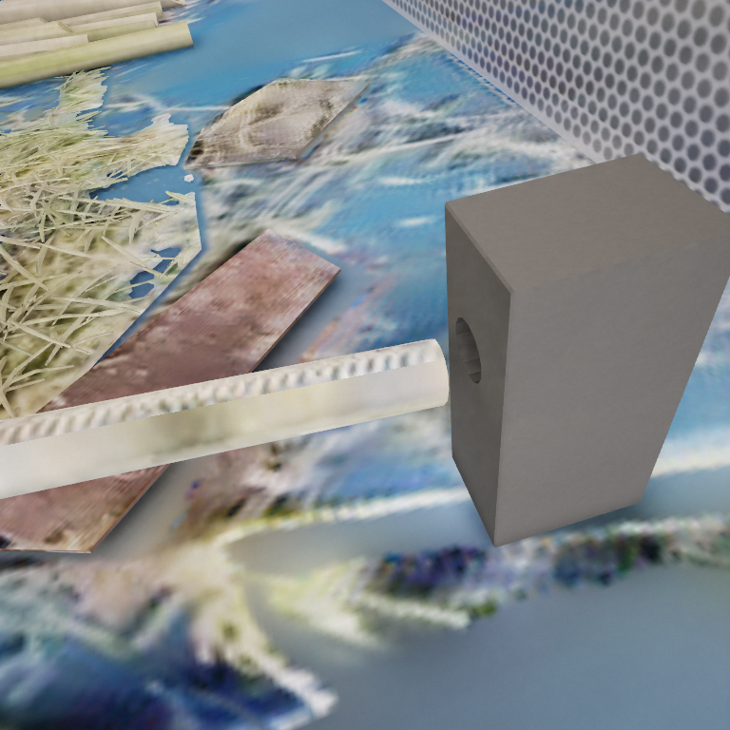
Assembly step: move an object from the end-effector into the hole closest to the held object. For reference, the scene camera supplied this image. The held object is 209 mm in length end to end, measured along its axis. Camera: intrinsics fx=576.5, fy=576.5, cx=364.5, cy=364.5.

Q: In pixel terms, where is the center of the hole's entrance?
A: x=467, y=350
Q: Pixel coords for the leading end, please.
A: x=438, y=371
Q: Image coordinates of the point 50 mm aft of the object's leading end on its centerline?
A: x=252, y=408
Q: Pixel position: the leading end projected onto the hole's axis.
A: x=431, y=360
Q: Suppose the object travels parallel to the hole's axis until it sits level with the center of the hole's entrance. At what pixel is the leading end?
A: x=476, y=361
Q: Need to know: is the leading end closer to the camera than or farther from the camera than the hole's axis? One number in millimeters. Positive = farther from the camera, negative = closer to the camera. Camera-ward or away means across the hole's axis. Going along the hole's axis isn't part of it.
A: -5.2
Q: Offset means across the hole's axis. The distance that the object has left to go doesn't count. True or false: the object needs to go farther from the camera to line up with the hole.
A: True
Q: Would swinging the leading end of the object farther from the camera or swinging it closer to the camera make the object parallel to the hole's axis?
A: Closer
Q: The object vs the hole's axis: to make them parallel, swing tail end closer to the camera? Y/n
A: No
